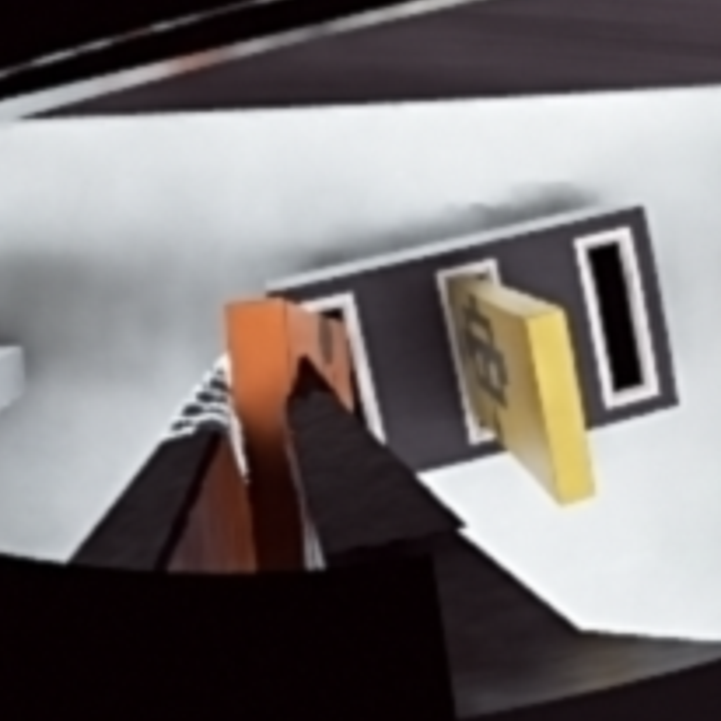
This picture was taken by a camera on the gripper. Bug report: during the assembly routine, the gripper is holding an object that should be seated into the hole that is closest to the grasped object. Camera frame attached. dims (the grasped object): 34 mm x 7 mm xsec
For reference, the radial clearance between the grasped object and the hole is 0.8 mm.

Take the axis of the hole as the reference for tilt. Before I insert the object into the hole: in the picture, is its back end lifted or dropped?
Lifted

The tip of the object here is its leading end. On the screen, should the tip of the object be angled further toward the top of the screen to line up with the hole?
Yes

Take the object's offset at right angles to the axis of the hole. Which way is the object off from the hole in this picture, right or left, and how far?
Left, 3.1 mm

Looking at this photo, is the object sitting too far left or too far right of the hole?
It's sitting too far left.

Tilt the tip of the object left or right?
Left

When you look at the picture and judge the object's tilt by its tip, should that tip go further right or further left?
The tip should go further left.

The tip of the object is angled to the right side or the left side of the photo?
It is angled to the right side.

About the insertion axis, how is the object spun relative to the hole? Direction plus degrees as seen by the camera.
CW 7°
